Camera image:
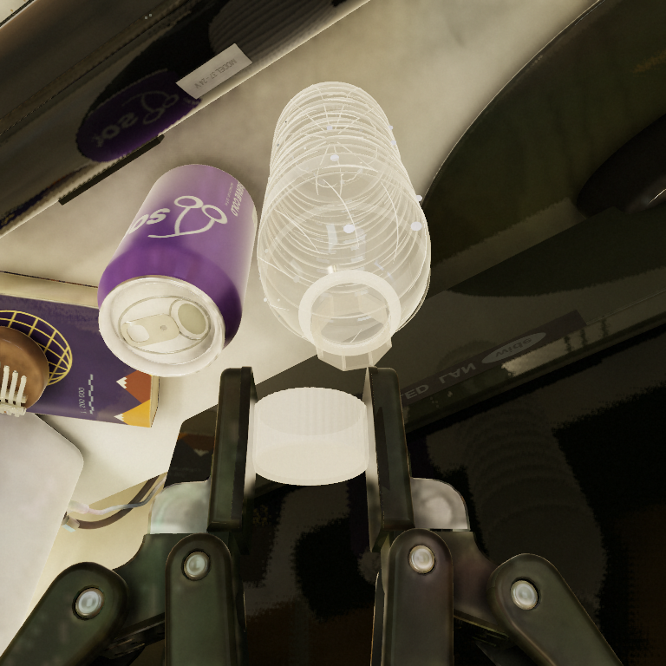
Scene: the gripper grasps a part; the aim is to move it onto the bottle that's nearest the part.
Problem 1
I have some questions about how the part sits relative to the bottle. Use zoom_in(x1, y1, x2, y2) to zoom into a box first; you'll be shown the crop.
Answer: zoom_in(170, 230, 480, 540)
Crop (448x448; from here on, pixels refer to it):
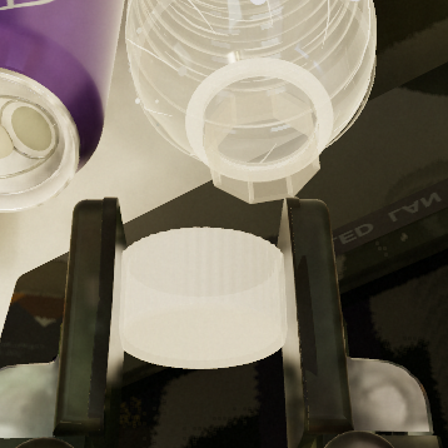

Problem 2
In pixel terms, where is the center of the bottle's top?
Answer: [263, 160]

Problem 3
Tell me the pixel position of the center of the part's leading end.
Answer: [202, 266]

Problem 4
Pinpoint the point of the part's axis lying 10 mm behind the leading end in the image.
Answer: [202, 321]

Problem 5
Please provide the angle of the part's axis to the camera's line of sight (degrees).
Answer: 64°

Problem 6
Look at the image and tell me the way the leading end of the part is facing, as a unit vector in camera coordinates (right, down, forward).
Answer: [-0.02, -0.83, 0.56]

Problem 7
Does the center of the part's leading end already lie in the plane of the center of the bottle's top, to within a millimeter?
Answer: No

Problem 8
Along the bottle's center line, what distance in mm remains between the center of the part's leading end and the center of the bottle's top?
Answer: 30.1 mm

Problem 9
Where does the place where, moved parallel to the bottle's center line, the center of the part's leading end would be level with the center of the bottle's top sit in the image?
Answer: [202, 160]

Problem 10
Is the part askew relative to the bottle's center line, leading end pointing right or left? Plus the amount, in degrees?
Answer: Right, 1°

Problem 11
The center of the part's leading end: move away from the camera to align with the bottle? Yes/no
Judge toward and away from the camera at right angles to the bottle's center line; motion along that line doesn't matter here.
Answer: Yes

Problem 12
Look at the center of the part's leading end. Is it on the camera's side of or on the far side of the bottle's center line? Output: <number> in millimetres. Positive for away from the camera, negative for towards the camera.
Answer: -0.8

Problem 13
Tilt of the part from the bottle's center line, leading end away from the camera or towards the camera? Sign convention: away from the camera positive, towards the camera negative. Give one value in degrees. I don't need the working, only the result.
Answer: -19

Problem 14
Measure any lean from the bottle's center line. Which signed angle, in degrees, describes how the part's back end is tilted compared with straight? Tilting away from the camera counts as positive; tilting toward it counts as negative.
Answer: +19°
